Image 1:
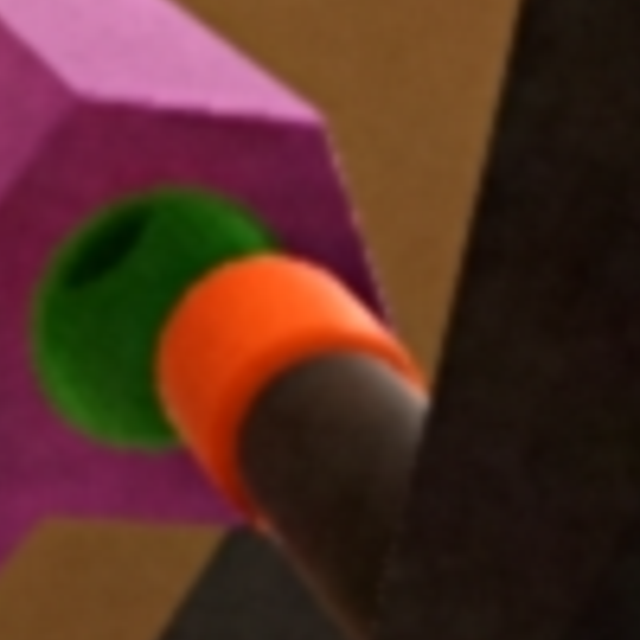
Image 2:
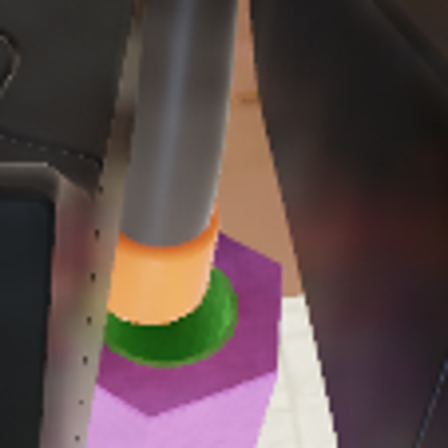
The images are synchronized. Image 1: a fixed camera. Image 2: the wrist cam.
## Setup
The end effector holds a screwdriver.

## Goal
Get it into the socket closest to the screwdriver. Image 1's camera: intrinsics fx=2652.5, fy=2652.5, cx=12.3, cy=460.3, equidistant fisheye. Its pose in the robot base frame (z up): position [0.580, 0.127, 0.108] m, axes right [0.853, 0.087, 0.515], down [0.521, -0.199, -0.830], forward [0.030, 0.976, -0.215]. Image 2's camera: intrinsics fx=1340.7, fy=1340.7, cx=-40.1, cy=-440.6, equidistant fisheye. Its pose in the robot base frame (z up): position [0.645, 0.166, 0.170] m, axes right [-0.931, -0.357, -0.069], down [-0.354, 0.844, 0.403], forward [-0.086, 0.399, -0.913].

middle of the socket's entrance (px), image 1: [165, 321]
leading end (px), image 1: [253, 351]
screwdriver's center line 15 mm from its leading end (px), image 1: [344, 461]
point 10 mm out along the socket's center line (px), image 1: [219, 384]
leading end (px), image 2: [148, 285]
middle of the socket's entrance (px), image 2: [163, 307]
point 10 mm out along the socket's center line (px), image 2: [172, 252]
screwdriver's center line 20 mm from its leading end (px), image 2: [167, 156]
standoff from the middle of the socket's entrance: 6.8 mm
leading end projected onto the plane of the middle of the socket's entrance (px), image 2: [143, 321]
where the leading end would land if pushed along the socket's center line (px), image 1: [215, 309]
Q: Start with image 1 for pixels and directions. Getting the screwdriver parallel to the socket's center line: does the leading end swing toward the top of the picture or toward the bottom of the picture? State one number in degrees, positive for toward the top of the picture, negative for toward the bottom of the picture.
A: -1
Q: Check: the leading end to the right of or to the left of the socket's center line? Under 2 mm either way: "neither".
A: right
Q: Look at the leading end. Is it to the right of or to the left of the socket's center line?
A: right
